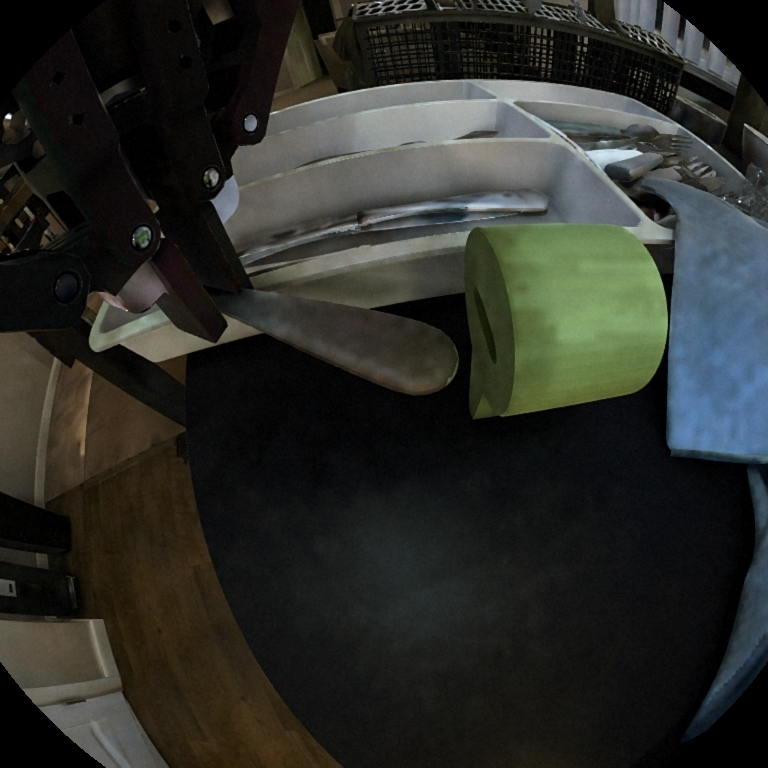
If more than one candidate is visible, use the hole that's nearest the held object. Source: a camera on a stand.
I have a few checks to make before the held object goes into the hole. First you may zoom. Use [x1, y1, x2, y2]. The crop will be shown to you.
[150, 200, 540, 590]
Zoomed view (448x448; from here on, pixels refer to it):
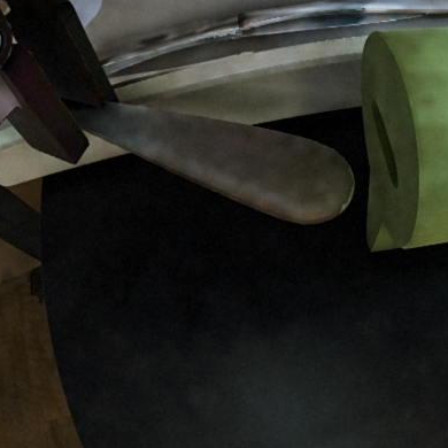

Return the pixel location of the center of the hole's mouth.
(384, 140)

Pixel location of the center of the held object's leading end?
(352, 195)

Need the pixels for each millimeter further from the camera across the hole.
1.1

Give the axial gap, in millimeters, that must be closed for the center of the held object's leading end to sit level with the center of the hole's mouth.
8.2 mm

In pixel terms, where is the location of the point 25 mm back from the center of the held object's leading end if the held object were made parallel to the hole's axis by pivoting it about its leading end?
(238, 211)

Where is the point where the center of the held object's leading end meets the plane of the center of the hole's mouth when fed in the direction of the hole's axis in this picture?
(389, 190)

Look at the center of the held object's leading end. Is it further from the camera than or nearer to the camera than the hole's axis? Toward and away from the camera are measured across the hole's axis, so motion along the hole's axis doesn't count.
Further

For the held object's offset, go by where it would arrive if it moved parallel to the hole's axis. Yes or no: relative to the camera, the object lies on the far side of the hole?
Yes

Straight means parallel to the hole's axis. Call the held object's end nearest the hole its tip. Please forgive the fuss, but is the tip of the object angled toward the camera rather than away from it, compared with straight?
Yes

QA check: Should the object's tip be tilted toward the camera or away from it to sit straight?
The tip should be tilted 9° away from the camera.

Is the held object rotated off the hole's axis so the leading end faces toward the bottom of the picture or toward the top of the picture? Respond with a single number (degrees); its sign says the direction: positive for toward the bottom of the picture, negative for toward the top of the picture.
26

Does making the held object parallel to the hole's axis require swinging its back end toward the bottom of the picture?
Yes

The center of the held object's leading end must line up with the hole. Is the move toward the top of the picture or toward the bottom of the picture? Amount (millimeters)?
10.8 mm up

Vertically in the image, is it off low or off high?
Low
